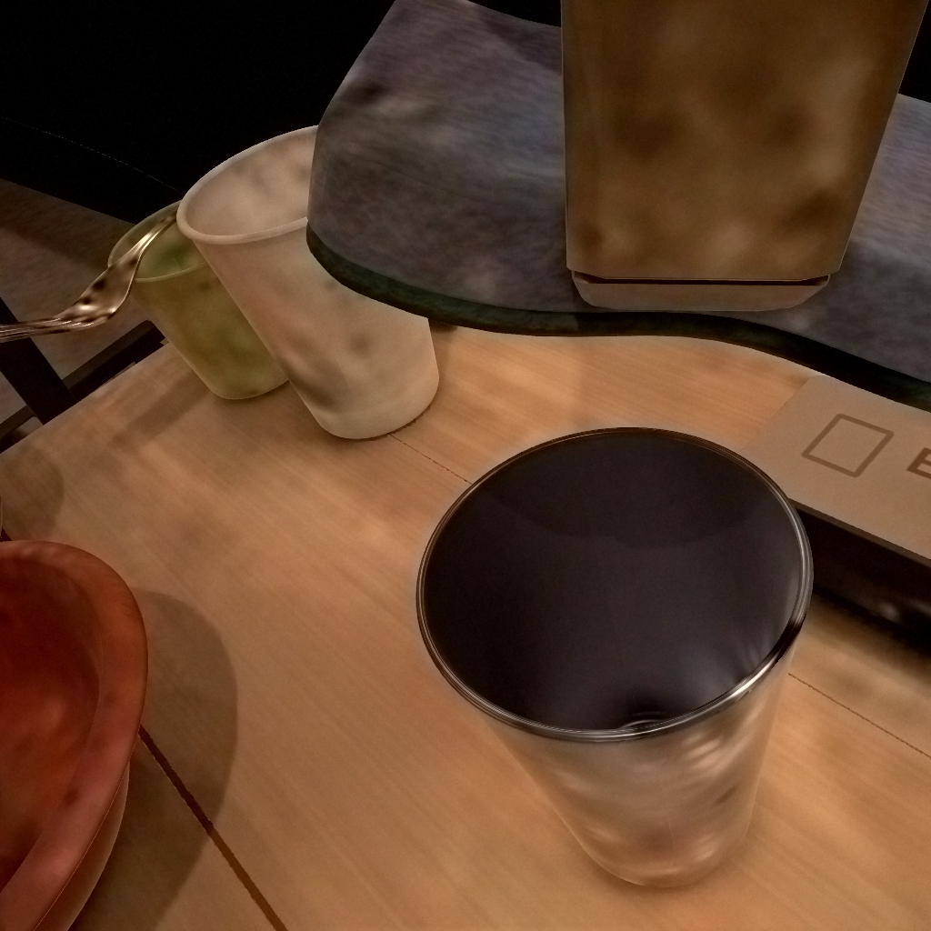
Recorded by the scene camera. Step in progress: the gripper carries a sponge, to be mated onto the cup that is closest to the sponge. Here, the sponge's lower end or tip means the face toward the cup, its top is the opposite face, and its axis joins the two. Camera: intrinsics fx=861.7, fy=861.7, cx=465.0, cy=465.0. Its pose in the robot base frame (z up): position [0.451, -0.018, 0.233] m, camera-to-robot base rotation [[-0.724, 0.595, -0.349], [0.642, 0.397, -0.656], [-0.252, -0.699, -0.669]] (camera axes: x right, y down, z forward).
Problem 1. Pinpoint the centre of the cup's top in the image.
[602, 558]

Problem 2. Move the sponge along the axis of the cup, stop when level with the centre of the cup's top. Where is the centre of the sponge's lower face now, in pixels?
[687, 444]

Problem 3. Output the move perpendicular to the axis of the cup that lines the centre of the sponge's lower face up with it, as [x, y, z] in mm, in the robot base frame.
[33.3, 5.9, 0.0]

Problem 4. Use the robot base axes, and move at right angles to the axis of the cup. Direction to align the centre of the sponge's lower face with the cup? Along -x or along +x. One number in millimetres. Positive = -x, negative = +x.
-33.3

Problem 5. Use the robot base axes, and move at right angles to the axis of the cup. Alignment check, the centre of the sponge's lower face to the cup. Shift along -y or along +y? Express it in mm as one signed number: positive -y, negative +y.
-5.9

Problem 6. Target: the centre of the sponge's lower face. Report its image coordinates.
[664, 239]

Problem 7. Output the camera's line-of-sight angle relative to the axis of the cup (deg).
40 degrees

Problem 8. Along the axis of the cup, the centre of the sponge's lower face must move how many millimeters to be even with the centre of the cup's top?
49.2 mm

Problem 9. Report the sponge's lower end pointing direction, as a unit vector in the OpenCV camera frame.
[-0.15, 0.68, 0.71]

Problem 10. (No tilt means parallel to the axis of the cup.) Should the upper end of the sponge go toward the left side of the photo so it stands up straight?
Yes

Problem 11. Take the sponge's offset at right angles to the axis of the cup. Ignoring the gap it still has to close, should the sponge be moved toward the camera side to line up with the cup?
Yes

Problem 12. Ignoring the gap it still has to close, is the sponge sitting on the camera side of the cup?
No

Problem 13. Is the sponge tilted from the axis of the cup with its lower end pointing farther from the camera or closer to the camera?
Farther

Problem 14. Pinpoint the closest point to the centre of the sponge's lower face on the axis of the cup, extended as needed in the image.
[555, 357]
